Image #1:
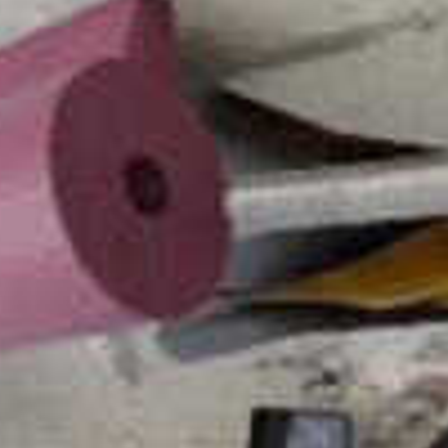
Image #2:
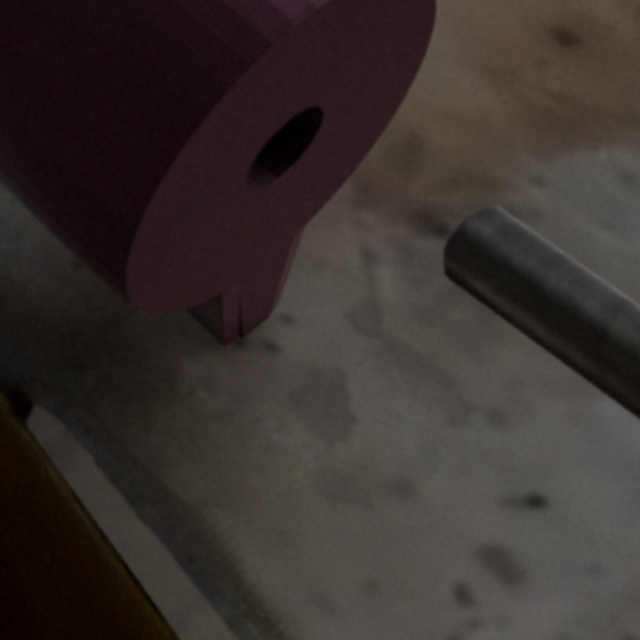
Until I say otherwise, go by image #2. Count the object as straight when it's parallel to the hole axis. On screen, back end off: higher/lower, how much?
Higher, 3°
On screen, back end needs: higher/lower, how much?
Lower, 3°
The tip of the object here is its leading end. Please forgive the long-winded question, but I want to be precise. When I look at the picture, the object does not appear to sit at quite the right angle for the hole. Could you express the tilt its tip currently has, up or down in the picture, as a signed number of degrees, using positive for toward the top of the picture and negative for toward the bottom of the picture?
-3°
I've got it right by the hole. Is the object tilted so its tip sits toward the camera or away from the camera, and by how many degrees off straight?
Tip away from the camera, 9°
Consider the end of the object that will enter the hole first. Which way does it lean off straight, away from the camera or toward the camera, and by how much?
Away from the camera, 9°
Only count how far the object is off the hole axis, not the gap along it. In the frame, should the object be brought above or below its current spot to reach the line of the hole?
Below
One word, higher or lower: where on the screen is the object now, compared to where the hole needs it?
higher
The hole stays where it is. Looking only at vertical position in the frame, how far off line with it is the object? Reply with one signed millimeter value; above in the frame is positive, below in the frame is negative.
+4.5 mm
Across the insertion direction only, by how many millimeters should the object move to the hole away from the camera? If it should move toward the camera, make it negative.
+6.3 mm
